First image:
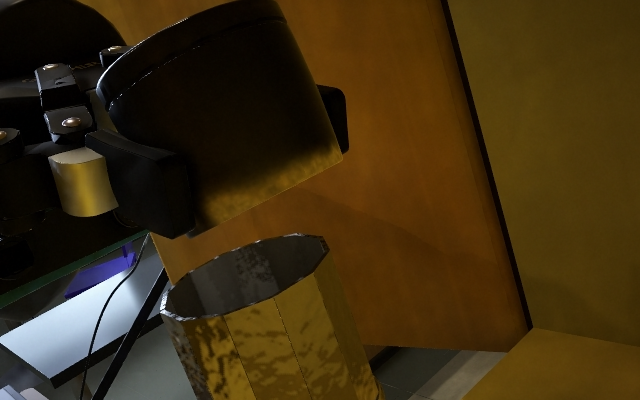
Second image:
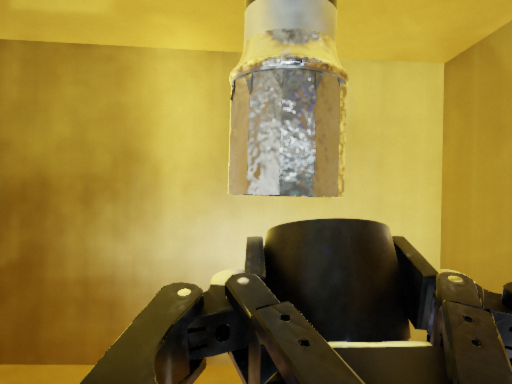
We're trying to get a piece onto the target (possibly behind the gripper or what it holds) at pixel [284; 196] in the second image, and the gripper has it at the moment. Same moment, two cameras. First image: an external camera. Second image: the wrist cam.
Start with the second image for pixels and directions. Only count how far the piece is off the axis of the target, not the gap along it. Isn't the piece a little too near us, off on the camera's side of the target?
Yes
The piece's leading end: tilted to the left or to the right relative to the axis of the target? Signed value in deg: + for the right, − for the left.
-4
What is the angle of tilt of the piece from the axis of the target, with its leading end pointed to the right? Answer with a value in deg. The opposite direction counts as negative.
-4
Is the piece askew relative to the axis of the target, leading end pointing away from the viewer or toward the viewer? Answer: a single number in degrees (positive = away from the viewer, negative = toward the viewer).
+15
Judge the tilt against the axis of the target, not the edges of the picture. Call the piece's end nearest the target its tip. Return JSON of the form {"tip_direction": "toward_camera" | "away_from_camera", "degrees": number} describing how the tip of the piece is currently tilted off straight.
{"tip_direction": "away_from_camera", "degrees": 15}
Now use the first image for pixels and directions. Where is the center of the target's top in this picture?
(244, 272)
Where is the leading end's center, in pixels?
(267, 200)
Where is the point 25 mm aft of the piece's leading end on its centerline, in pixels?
(228, 124)
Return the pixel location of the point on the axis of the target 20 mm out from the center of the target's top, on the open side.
(219, 207)
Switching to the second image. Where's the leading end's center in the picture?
(326, 230)
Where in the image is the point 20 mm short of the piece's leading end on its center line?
(328, 278)
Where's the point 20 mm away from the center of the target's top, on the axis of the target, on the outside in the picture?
(282, 242)
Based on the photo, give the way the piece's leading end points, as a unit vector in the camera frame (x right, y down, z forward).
[-0.01, -0.96, 0.28]
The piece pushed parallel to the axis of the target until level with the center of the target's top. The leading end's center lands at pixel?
(327, 197)
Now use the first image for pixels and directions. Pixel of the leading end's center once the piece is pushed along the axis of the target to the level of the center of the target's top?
(283, 243)
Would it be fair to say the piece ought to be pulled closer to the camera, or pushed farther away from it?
pulled
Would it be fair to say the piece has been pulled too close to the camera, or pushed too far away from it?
pushed
